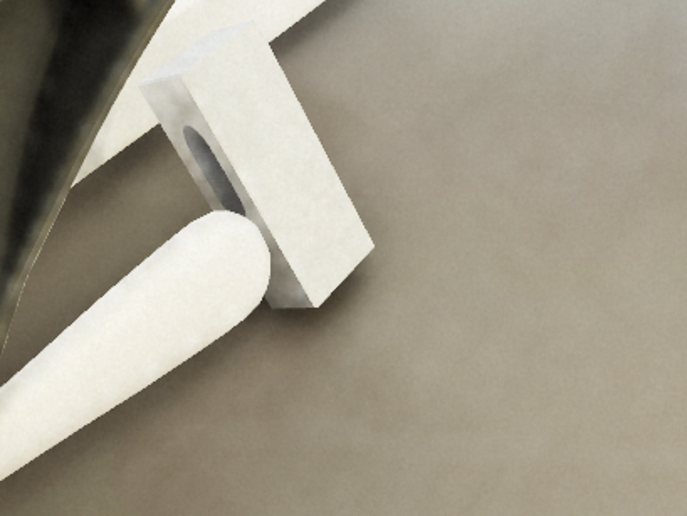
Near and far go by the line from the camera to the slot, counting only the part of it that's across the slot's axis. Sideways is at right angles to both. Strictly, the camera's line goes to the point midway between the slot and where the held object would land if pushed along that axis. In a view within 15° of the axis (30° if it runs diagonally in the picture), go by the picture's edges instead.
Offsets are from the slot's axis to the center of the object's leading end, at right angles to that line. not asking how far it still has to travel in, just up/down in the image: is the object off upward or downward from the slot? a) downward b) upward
a
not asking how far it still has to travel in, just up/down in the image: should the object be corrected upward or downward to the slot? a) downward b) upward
b
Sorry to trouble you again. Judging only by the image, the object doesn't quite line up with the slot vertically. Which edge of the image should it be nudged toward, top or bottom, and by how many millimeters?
Top, 15 mm
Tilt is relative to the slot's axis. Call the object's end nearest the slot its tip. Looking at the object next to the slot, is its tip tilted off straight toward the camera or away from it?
Its tip is tilted off away from the camera.
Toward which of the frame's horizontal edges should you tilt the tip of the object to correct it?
Toward the top edge
